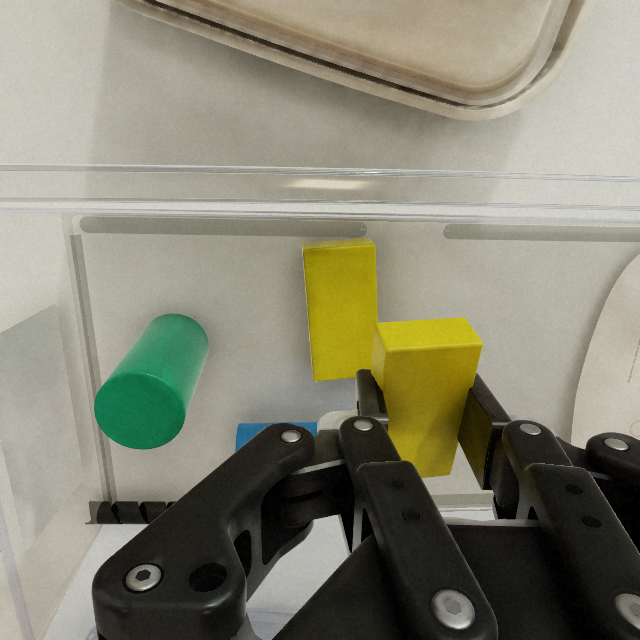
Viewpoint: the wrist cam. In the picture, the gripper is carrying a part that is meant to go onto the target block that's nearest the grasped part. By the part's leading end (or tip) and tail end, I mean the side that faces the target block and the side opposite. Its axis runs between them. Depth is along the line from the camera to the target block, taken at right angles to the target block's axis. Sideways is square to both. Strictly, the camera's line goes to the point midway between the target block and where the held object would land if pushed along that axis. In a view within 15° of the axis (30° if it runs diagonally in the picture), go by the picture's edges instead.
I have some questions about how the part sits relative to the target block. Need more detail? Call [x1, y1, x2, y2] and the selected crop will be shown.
[200, 150, 570, 520]
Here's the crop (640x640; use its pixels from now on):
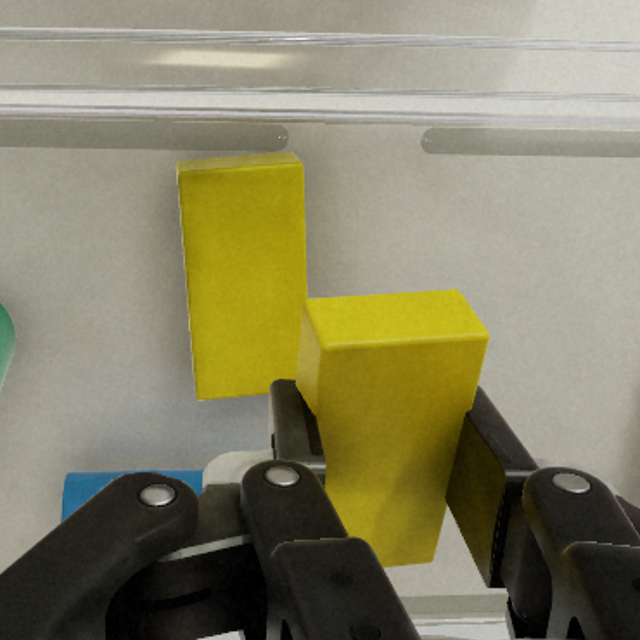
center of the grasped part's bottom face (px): [362, 415]
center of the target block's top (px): [247, 288]
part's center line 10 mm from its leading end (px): [377, 450]
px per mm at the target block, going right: 4.1
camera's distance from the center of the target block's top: 20.5 cm
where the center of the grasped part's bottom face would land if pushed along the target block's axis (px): [318, 330]
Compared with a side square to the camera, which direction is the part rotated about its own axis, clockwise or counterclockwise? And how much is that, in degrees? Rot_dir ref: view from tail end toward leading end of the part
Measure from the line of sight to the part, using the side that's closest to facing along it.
24 degrees clockwise
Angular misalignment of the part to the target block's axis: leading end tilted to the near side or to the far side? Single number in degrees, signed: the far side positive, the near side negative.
-14
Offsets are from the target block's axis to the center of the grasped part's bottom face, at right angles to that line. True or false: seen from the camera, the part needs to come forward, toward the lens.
True
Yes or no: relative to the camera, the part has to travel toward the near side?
Yes
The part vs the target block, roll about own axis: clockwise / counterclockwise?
clockwise
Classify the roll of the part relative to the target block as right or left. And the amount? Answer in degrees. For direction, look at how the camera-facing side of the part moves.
3 degrees right
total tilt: 14 degrees
